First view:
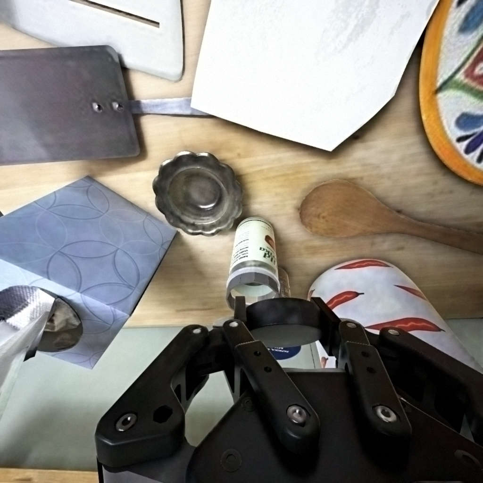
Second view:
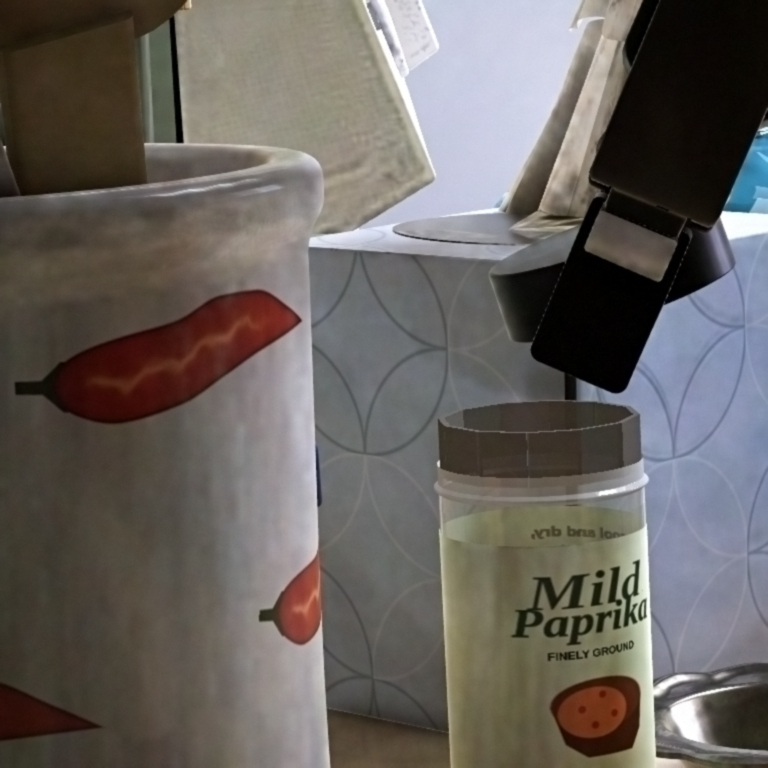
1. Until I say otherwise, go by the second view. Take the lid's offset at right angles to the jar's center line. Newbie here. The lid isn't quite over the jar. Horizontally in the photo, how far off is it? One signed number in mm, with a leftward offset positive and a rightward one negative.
-19.4 mm

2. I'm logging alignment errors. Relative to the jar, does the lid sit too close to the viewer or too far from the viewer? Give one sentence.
It sits too close to the viewer.

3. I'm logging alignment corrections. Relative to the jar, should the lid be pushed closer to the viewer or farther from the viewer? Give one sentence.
It should be pushed farther from the viewer.

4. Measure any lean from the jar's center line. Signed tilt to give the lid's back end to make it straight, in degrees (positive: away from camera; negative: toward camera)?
+2°

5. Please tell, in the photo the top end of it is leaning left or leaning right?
left
